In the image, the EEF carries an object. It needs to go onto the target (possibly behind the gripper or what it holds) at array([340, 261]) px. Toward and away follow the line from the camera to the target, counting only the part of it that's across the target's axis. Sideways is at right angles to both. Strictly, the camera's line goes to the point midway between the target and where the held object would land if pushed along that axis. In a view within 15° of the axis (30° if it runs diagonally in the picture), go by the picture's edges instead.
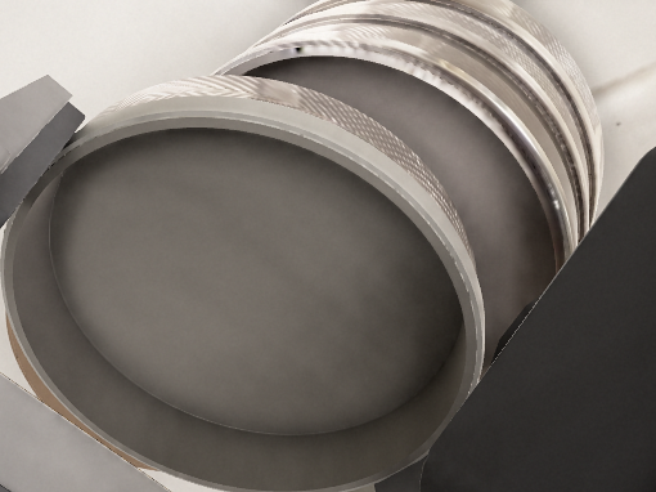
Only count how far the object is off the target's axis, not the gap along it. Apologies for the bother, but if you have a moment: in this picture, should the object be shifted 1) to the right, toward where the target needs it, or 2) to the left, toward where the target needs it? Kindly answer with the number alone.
1
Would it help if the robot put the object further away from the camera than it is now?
No
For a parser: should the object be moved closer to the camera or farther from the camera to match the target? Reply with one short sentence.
It should be moved closer to the camera.
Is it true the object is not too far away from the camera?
No
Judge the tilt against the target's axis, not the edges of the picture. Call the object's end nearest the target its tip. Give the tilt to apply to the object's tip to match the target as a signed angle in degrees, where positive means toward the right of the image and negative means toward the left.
+13.3°
